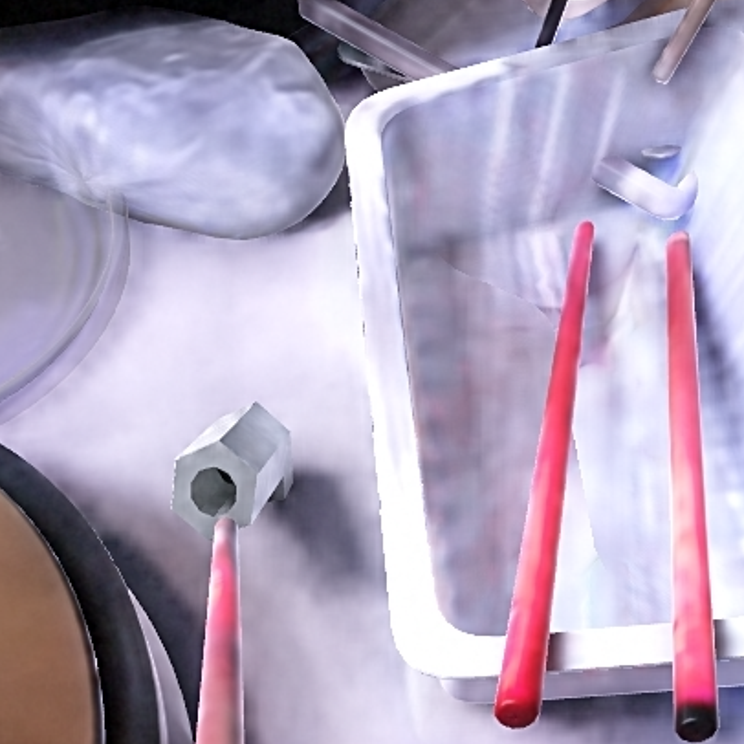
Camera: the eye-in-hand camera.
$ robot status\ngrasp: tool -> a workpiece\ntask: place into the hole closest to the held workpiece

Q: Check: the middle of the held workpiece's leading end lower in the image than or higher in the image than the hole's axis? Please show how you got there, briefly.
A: Leading end at (226, 528), hole at (213, 492)
Gap along the axis ≈ 2.2 mm
Pushed straight in, it lands at (228, 525)
Its miss has a component of 32.2 px down in the image
Scale that way ≈ 3.82 px/mm
Offset = 32.2 / 3.82 = 8.4 mm
Answer: lower
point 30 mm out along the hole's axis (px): (184, 527)
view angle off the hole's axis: 20°
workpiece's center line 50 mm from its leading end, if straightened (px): (176, 596)
